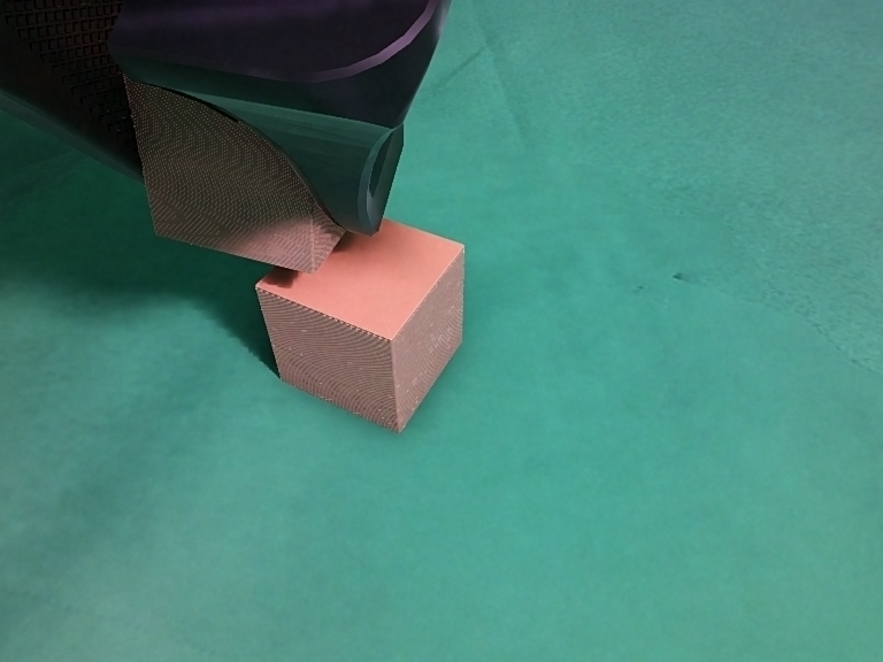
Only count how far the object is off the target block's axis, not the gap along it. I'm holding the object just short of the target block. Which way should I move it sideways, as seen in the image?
Right.
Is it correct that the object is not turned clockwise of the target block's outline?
Yes
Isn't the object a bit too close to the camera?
No
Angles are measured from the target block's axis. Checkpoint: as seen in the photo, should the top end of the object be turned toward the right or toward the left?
left
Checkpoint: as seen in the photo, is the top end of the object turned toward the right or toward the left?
right
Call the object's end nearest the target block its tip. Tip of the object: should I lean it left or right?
Right.
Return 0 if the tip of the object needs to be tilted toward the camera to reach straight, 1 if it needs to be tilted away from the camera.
1
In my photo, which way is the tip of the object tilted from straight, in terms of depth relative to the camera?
Toward the camera
